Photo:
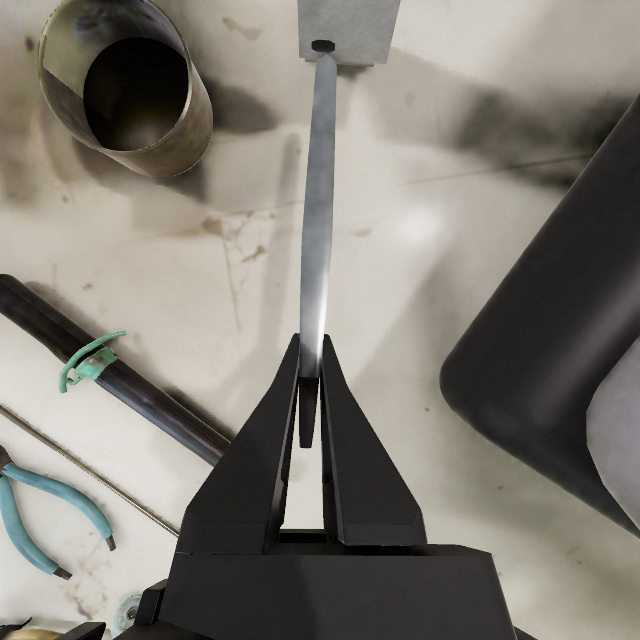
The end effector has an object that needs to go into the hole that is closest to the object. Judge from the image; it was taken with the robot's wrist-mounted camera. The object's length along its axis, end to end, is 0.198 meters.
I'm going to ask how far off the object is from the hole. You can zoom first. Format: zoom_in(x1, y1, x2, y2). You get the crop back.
zoom_in(260, 30, 390, 160)
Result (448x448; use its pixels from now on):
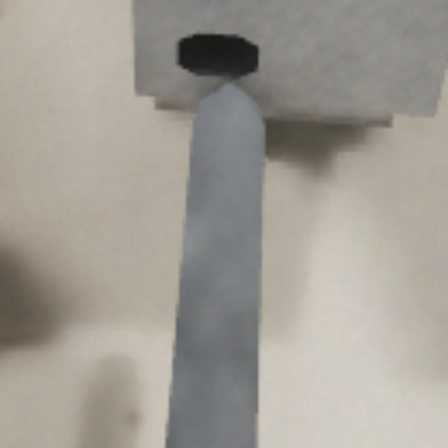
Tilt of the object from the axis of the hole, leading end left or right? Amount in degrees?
0 deg
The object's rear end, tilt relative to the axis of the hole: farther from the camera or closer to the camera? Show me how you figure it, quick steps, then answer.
Leading end at [230, 98]
50 mm back along its center line: [214, 395]
If it were straight, that would be at [218, 326]
The difference has a component of 74.9 px farther from the camera
At about 7.02 px/mm, that's 74.9 / 7.02 = 10.7 mm
Its rear end leans asin(10.7 / 50) = 12° that way, so its leading end points closer to the camera
=> Farther
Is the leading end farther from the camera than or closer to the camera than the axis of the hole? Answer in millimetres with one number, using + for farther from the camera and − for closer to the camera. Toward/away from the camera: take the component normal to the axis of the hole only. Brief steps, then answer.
Leading end at [230, 98], hole at [217, 56]
Gap along the axis ≈ 4.9 mm
Pushed straight in, it lands at [231, 78]
Its miss has a component of 21.4 px farther from the camera
Scale that way ≈ 8.58 px/mm
Offset = 21.4 / 8.58 = 2.5 mm
=> 2.5
